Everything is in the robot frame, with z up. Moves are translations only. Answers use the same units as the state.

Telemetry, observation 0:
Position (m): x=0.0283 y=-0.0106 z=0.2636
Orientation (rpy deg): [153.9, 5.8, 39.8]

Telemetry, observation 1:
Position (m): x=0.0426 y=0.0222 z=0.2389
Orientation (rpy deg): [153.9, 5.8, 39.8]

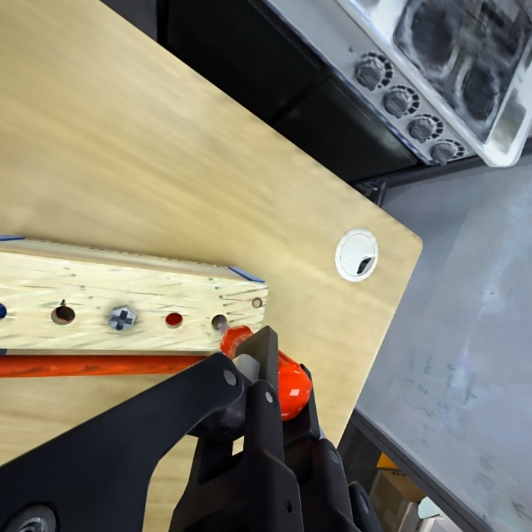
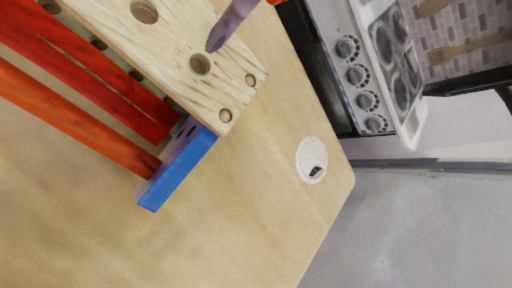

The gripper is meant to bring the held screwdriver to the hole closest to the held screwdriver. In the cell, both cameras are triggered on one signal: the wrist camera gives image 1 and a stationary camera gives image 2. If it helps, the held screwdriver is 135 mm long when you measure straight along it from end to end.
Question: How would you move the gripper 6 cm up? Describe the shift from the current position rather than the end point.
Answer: x=0.0000 y=0.0000 z=0.0600
